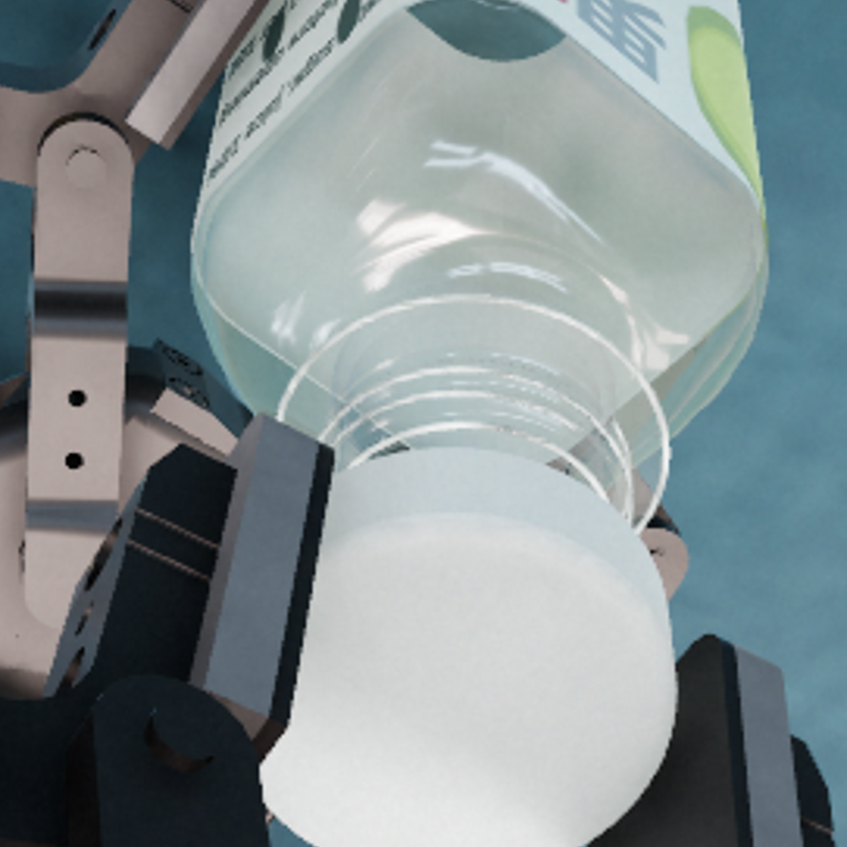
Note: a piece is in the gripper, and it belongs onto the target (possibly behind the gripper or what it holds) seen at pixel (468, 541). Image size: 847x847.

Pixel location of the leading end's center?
(450, 637)
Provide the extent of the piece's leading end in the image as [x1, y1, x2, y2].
[230, 447, 667, 808]
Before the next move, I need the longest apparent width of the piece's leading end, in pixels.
438 px
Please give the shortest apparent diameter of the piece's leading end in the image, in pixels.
360 px
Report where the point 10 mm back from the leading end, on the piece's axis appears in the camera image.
(451, 702)
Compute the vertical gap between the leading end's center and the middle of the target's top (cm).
3.6 cm
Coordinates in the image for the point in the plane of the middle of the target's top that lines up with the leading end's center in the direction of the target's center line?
(463, 391)
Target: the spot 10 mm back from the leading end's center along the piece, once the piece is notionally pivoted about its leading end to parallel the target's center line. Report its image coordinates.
(446, 717)
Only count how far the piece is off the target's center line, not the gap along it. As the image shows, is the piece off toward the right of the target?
No
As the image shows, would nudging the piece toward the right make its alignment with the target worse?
No
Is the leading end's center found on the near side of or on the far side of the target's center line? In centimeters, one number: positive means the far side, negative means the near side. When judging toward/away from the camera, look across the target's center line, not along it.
-2.0
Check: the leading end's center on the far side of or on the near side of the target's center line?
near side
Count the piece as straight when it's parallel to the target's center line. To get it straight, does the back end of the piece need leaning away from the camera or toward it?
Away from the camera
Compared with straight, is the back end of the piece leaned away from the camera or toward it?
Toward the camera
